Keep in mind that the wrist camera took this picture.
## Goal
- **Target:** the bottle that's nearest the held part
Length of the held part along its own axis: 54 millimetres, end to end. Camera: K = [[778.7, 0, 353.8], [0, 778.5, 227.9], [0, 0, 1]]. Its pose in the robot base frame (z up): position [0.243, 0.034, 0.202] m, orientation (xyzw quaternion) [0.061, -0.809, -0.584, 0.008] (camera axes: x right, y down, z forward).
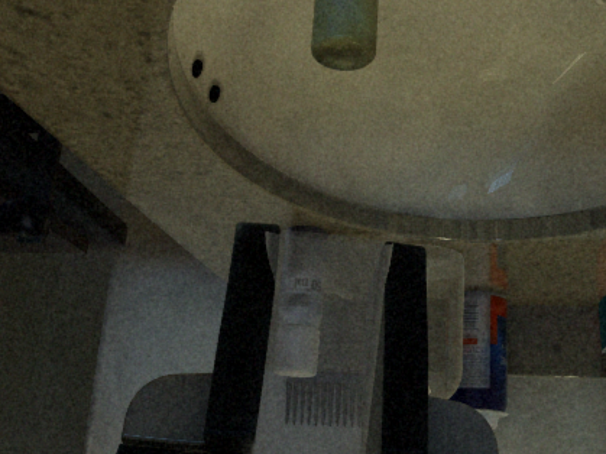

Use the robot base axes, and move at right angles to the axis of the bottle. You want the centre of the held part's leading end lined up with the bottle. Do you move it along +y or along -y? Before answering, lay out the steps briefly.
Move right ≈ 0.2 mm, along [-1.00, -0.06, 0.00]
Move to the far side ≈ 2.7 mm, along [-0.06, 1.00, 0.00]
y: 0.2 × -0.06 + 2.7 × 1.0 = 2.7 mm
So: +y

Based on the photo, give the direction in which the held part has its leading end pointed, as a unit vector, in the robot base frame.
[-0.01, -0.35, -0.94]

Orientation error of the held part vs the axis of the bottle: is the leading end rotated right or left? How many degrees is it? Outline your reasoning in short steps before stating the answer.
Leading end at [329, 236]
30 mm back along its center line: [311, 414]
If it were straight, that would be at [316, 421]
The difference has a component of 5.2 px left
At about 6.21 px/mm, that's 5.2 / 6.21 = 0.8 mm
Its rear end leans asin(0.8 / 30) = 2° that way, so its leading end points right
So: right, 2°

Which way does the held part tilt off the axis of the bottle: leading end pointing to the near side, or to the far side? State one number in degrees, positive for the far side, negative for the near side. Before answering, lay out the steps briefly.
If it were straight, the held part would be seen about 72° from end-on
It's seen about 93° from end-on
Its rear end leans 93 - 72 = 21° to the far side, so its leading end points to the near side
So: -21

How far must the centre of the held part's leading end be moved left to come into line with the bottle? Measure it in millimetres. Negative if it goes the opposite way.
-0.2

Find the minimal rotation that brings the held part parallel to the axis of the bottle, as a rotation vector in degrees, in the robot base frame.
[21, 0, 0]

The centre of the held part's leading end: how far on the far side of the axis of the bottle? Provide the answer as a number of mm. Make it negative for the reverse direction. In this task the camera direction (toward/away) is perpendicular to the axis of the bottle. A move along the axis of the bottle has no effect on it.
-2.7

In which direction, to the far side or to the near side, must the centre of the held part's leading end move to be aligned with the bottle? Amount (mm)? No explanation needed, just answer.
far side, 2.7 mm
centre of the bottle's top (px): [343, 57]
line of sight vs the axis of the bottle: 59°
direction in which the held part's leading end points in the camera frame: [0.10, -0.99, -0.04]
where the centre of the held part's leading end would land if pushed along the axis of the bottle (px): [342, 49]
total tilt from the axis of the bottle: 21°
